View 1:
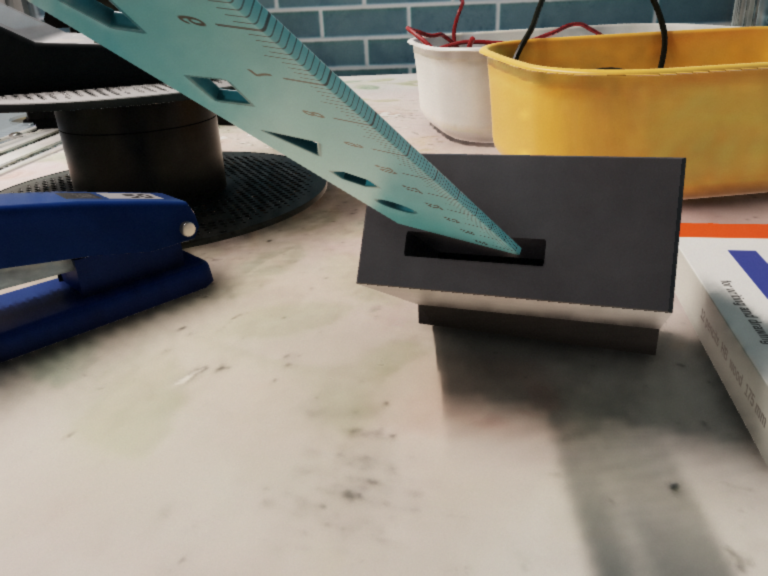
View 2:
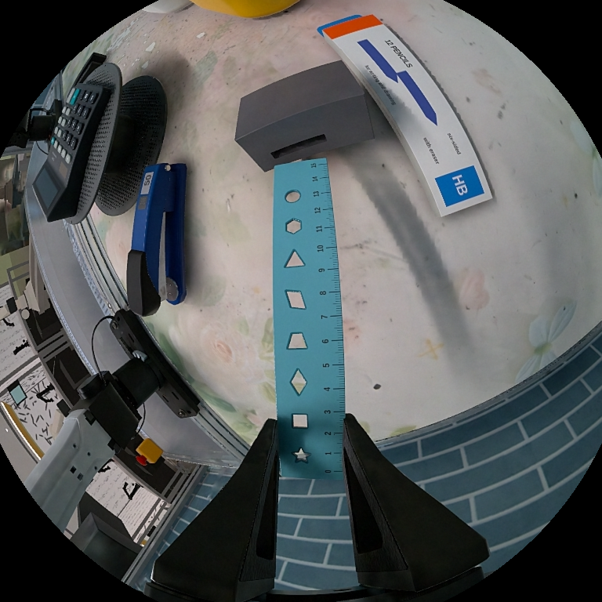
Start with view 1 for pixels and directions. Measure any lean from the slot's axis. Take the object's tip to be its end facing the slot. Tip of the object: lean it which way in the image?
Left
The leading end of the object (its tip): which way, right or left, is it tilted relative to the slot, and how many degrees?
Right, 3°
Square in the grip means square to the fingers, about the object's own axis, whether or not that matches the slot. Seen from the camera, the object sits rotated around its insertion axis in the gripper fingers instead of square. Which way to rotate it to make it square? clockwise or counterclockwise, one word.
clockwise
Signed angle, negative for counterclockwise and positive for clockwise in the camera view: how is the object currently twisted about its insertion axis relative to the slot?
11°
